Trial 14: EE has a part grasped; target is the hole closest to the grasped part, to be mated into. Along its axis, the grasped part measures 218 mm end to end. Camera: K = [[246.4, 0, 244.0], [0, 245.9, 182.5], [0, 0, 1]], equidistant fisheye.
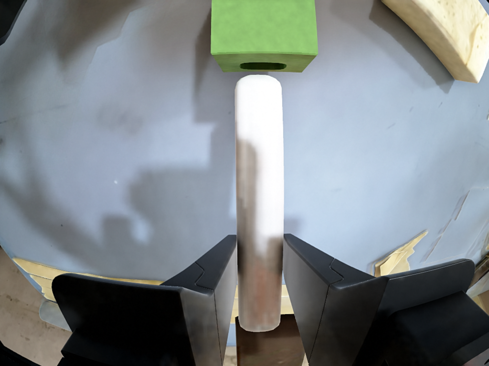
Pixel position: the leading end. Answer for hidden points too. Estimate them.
(257, 75)
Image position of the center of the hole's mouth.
(262, 66)
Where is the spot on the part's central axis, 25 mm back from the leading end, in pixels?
(258, 131)
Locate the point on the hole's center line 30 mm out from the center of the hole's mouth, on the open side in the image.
(263, 132)
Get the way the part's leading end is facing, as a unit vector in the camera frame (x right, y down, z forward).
[-0.01, -1.00, -0.05]
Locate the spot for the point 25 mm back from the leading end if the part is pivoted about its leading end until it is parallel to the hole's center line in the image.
(258, 132)
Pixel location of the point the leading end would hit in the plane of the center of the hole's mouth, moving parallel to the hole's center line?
(257, 66)
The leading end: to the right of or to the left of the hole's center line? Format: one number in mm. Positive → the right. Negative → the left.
-2
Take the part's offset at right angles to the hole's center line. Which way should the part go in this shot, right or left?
It should go right.
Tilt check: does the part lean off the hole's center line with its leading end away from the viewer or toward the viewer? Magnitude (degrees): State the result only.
10.7° away
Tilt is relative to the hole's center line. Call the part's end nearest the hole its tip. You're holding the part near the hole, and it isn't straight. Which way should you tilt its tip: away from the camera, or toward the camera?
toward
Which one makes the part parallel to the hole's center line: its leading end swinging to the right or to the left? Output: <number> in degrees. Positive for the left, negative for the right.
-0.8
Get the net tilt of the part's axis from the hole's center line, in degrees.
10.7
